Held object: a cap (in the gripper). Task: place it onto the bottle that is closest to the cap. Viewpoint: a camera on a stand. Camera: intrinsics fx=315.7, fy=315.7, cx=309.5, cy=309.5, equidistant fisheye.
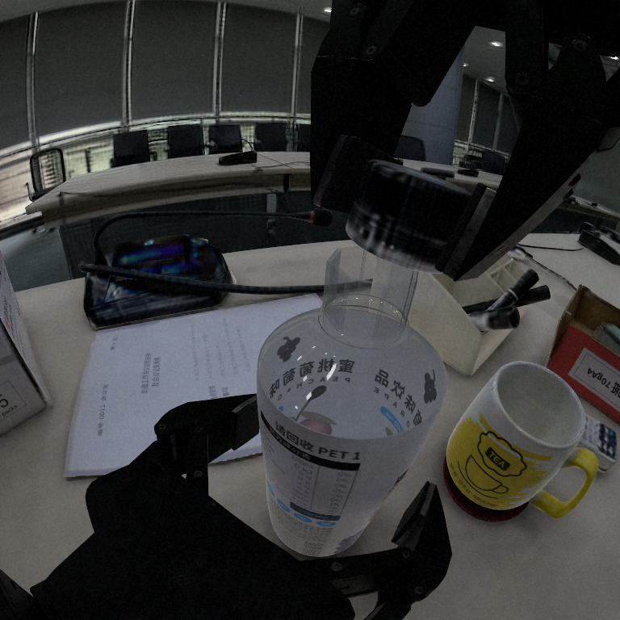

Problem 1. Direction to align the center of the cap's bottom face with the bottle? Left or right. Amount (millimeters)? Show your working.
Lower end at (401, 245), bottle at (374, 263)
Gap along the axis ≈ 5.7 mm
Pushed straight on, it lands at (397, 264)
Its miss has a component of 22.7 px right
Scale that way ≈ 3.59 px/mm
Offset = 22.7 / 3.59 = 6.3 mm
=> left, 6.3 mm

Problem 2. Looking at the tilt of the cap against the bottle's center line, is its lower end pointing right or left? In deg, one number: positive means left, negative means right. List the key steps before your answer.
Lower end at (401, 245)
20 mm back along its center line: (424, 176)
If it were straight, that would be at (413, 173)
The difference has a component of 11.1 px right
At about 3.92 px/mm, that's 11.1 / 3.92 = 2.8 mm
Its tail end leans asin(2.8 / 20) = 8° that way, so its lower end points left
=> 8

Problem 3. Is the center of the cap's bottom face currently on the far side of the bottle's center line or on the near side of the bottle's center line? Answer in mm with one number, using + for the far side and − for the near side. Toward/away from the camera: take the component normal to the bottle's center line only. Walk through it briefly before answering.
Lower end at (401, 245), bottle at (374, 263)
Gap along the axis ≈ 5.7 mm
Pushed straight on, it lands at (397, 264)
Its miss has a component of 4.0 px to the far side
Scale that way ≈ 1.41 px/mm
Offset = 4.0 / 1.41 = 2.8 mm
=> 2.8

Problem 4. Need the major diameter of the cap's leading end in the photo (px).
116 px

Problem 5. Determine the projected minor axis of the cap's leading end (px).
34 px

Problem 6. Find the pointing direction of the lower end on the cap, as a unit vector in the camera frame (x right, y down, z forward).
[-0.21, 0.81, 0.55]

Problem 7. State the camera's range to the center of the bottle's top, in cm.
8.7 cm
